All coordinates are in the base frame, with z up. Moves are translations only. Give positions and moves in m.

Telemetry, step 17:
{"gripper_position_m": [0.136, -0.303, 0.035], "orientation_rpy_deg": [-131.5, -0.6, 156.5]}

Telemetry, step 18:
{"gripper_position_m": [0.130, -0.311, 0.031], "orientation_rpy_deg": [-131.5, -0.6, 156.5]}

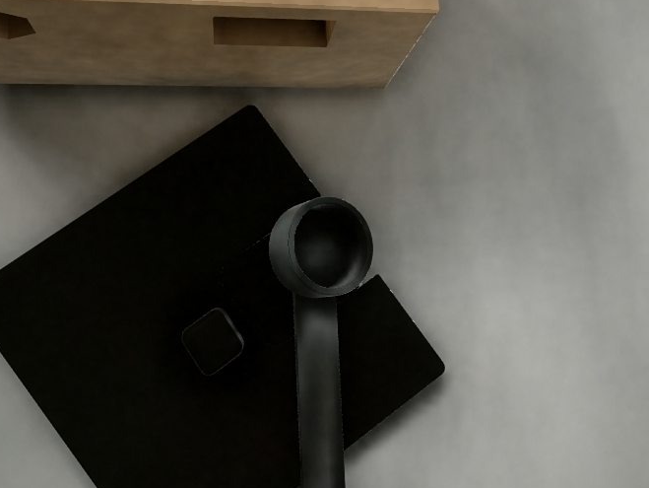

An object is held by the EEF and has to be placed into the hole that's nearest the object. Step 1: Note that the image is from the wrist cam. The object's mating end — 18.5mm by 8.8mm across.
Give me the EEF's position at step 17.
[0.136, -0.303, 0.035]

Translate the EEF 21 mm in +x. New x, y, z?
[0.151, -0.311, 0.031]
